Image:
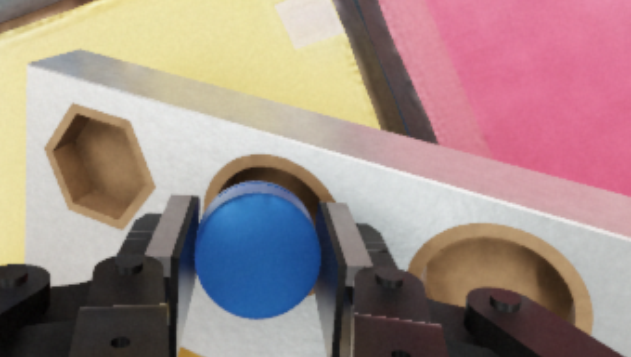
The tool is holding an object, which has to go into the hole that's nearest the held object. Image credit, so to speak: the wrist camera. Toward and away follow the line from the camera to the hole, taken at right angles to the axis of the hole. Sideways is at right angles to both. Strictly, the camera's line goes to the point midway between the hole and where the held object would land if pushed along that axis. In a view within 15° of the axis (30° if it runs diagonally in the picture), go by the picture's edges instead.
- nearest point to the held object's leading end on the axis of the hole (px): (258, 241)
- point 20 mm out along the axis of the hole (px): (238, 264)
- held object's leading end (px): (256, 239)
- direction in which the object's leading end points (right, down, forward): [-0.01, 0.01, 1.00]
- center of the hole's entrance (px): (271, 227)
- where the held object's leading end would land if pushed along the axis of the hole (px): (269, 225)

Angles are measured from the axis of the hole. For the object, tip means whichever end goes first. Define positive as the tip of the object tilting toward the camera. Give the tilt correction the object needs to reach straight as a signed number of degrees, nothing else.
27

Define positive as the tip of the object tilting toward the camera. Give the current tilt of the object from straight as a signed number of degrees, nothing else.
-27

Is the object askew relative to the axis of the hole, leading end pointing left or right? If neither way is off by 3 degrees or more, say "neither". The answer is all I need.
left

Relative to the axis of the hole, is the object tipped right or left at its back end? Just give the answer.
right
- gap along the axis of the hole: 0.0082 m
